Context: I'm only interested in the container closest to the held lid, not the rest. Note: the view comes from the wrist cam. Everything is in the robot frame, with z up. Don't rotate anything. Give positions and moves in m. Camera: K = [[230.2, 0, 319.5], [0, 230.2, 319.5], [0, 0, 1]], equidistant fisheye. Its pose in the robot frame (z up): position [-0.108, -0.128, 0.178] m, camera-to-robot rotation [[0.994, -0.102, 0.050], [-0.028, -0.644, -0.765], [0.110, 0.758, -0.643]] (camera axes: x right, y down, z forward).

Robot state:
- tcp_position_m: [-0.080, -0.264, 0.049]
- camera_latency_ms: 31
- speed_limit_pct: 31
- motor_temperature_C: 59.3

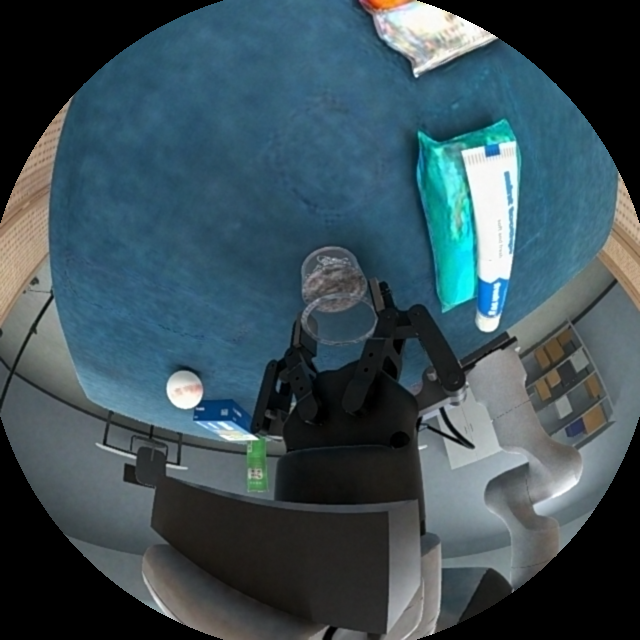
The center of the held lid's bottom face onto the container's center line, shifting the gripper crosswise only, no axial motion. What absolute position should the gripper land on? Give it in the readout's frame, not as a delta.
[-0.080, -0.267, 0.049]

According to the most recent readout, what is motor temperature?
59.3 C
